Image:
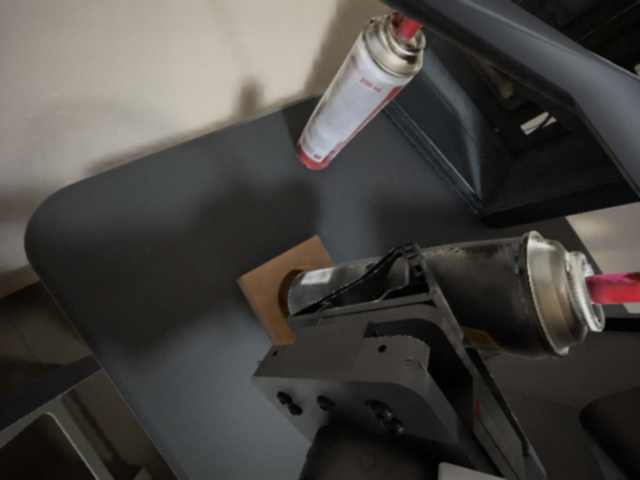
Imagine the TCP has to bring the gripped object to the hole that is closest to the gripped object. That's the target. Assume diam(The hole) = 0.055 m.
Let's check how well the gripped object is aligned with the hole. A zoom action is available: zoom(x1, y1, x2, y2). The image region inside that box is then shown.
zoom(190, 100, 570, 480)
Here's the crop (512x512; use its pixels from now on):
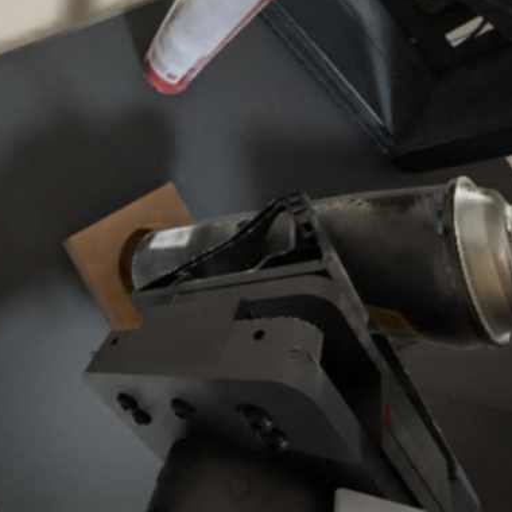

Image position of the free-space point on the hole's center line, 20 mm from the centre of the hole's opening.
(168, 263)

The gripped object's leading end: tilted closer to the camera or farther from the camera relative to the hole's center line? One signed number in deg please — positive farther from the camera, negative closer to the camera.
-17.4

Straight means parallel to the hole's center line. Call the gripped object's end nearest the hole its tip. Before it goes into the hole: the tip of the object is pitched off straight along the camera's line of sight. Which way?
Toward the lens

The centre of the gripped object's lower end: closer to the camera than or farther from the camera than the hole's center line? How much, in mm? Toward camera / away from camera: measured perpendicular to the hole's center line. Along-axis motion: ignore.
farther, 3 mm

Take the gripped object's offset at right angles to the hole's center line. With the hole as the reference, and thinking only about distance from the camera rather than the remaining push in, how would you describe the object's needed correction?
Closer to the camera

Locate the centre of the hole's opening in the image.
(158, 263)

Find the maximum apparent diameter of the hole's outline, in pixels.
83 px

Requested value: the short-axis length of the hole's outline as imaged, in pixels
77 px

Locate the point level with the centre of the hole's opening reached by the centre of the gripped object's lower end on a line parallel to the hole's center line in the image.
(162, 267)

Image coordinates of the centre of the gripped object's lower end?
(166, 267)

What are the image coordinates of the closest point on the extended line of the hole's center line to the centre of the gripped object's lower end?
(162, 263)

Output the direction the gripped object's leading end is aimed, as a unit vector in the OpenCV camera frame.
[-0.62, 0.18, 0.76]

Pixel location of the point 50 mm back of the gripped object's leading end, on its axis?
(221, 266)

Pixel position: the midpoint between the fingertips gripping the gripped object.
(319, 244)

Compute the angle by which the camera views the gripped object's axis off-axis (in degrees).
37.2°
